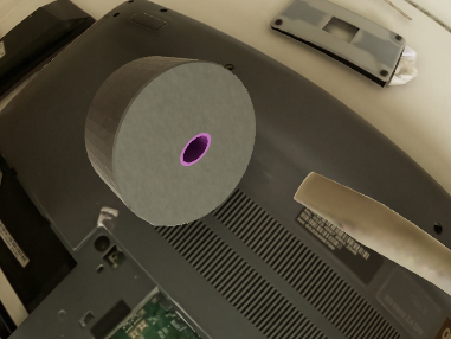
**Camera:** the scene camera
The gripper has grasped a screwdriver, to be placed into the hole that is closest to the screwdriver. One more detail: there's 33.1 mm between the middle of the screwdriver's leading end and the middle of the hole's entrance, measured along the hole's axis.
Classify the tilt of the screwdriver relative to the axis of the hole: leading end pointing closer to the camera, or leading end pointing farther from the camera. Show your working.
If it were straight, the screwdriver would be seen about 62° from end-on
It's seen about 70° from end-on
Its rear end leans 70 - 62 = 8° farther from the camera, so its leading end points closer to the camera
So: closer
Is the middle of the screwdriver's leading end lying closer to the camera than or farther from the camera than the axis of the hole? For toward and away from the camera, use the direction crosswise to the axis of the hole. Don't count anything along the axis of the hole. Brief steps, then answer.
Leading end at [302, 184], hole at [195, 149]
Gap along the axis ≈ 33.1 mm
Pushed straight in, it lands at [205, 137]
Its miss has a component of 3.2 px farther from the camera
Scale that way ≈ 2.71 px/mm
Offset = 3.2 / 2.71 = 1.2 mm
So: farther
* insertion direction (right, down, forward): [-0.50, -0.42, 0.76]
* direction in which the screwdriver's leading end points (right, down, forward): [-0.61, -0.43, 0.67]
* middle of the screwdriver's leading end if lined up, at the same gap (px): [291, 201]
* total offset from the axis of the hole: 4.3 mm
